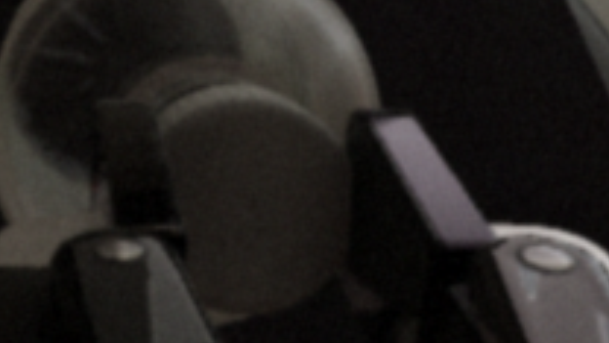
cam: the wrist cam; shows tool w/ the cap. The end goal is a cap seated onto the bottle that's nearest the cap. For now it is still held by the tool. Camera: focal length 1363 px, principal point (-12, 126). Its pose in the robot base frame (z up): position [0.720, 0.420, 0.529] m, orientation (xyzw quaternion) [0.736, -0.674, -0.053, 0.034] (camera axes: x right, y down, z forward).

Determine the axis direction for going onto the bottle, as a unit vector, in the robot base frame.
[0.00, 0.00, -1.00]

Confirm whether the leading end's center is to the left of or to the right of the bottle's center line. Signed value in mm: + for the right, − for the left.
1.4

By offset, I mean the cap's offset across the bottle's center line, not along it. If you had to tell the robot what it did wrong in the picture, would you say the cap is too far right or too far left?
I'd say it's too far right.

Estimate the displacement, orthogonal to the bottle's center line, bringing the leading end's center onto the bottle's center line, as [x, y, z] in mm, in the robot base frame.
[1.7, 1.5, 0.0]

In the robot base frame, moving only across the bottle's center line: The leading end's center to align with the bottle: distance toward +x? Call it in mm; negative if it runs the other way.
1.7

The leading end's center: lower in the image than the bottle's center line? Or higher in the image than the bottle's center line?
lower
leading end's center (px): (232, 190)
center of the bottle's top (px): (208, 161)
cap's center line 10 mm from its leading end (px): (244, 203)
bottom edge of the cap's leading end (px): (229, 295)
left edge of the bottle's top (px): (103, 160)

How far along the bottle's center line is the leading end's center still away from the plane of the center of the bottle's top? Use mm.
Hard to tell when looking along the axis: about 5 to 26 mm. A look from the side would help.
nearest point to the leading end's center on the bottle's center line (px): (221, 176)
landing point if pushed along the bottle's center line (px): (218, 174)
